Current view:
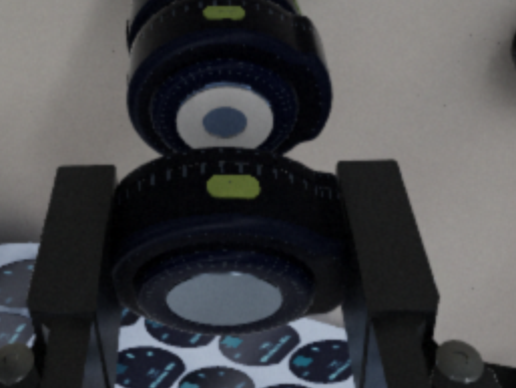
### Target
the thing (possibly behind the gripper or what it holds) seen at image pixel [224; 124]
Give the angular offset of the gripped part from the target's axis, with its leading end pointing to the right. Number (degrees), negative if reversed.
1
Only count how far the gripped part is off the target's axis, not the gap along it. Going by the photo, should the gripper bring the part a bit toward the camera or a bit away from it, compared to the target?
A bit away from the camera, 1.0 mm.
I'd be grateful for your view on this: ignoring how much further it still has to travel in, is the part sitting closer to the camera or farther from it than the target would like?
closer
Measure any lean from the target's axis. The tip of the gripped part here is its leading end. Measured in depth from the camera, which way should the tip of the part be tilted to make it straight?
Away from the camera
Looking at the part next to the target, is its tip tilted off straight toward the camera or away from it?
Its tip is tilted off toward the camera.
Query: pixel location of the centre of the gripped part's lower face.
(228, 208)
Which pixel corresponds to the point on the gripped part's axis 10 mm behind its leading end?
(231, 283)
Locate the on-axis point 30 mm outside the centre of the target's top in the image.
(235, 312)
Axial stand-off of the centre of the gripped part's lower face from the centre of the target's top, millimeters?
16.0 mm
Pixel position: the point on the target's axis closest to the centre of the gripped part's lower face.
(229, 214)
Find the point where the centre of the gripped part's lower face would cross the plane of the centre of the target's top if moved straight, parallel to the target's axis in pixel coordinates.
(223, 119)
